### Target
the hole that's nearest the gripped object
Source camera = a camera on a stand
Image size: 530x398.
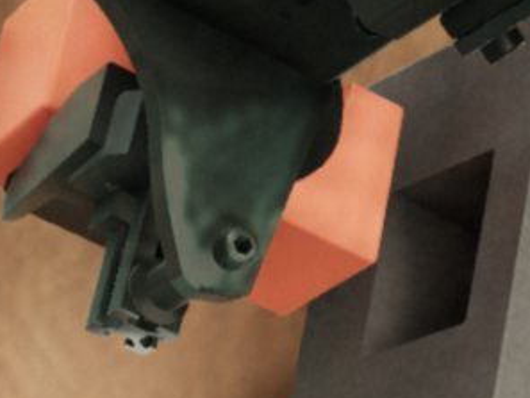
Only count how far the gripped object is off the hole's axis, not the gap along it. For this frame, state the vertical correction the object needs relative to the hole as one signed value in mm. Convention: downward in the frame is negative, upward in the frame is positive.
-1 mm
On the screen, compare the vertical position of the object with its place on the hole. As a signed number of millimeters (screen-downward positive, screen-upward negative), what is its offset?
-1 mm
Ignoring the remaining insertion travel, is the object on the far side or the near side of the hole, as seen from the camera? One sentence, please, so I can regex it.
It is on the far side.
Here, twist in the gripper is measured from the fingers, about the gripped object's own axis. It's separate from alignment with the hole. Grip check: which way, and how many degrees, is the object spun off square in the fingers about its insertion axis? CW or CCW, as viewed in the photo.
CCW 2.1°
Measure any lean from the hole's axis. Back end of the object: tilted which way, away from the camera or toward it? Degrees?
Away from the camera, 3.1°
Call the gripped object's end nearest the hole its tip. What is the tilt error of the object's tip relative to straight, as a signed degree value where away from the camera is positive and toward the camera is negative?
-3.1°
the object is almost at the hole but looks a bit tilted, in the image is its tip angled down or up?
its tip is angled down.
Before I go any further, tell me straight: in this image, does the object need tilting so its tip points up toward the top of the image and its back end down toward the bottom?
Yes
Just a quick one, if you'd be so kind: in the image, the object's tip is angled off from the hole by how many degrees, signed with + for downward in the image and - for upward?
+1.7°
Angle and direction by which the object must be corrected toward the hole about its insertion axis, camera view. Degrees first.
5.9° clockwise
